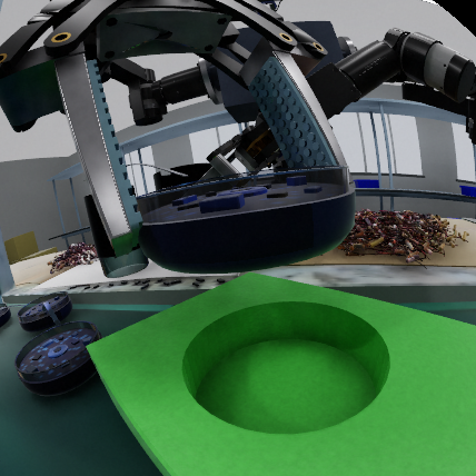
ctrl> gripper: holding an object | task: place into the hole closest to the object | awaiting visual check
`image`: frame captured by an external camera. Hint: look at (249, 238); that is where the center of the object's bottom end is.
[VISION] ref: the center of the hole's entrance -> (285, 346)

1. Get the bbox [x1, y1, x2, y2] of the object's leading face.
[155, 217, 345, 280]

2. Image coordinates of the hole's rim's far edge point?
(279, 301)

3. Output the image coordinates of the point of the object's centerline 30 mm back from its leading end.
(232, 143)

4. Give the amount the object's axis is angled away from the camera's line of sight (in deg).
74 degrees

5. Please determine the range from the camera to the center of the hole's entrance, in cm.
8.3 cm

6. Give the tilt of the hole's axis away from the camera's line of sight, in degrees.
54 degrees

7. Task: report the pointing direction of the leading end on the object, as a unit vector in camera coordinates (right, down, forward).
[0.19, 0.87, 0.45]

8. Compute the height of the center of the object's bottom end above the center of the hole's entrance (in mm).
33.0 mm

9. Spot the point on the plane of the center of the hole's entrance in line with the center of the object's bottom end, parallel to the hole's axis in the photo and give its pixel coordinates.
(258, 329)

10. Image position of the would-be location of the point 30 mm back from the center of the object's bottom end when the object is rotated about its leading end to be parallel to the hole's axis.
(235, 144)

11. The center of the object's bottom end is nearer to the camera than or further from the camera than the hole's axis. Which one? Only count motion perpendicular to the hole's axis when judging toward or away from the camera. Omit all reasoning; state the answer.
further

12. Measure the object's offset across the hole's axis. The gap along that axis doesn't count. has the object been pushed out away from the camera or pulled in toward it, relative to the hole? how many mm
pushed out away from the camera, 12.1 mm

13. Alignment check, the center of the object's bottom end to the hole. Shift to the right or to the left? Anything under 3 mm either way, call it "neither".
right

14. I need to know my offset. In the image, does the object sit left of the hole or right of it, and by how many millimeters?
Left of it, 9.0 mm

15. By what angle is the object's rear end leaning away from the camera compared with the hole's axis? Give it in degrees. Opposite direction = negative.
-5

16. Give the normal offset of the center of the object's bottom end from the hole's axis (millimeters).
15.1 mm
